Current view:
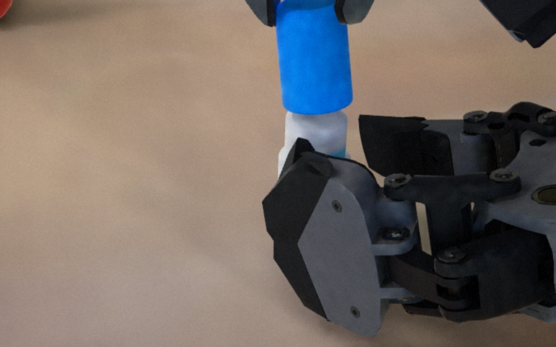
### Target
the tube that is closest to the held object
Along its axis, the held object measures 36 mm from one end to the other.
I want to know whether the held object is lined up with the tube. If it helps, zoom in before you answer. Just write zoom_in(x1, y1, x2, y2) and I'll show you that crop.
zoom_in(180, 0, 410, 230)
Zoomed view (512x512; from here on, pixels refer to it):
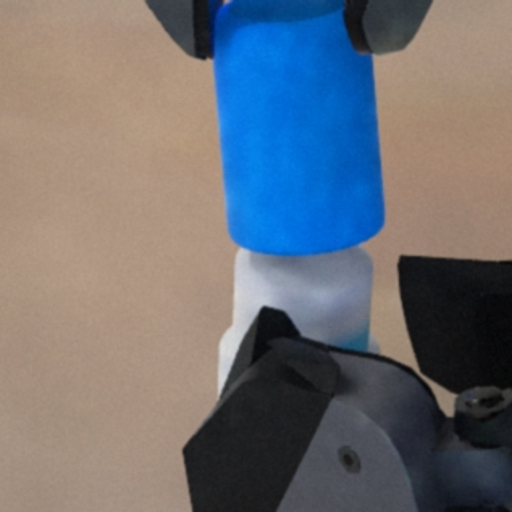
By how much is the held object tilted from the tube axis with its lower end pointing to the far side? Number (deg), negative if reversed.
-9
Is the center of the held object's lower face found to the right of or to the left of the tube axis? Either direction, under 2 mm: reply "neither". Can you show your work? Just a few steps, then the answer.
Lower end at (306, 225), tube at (304, 257)
Gap along the axis ≈ 6.0 mm
Pushed straight on, it lands at (305, 258)
Its miss has a component of 0.3 px right
Scale that way ≈ 6.36 px/mm
Offset = 0.3 / 6.36 = 0.0 mm
Answer: neither
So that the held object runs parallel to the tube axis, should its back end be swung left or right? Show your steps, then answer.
Lower end at (306, 225)
30 mm back along its center line: (291, 42)
If it were straight, that would be at (315, 54)
The difference has a component of 24.6 px left
At about 6.64 px/mm, that's 24.6 / 6.64 = 3.7 mm
Its back end leans asin(3.7 / 30) = 7° that way, so its lower end points right
Answer: right
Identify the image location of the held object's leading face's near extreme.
(303, 256)
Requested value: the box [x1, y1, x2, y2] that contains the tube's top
[235, 222, 374, 295]
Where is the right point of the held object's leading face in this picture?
(385, 220)
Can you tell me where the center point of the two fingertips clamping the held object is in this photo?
(300, 58)
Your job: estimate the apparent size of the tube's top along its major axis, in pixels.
139
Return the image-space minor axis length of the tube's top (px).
72
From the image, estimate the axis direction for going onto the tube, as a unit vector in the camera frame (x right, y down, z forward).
[-0.02, 0.83, 0.56]
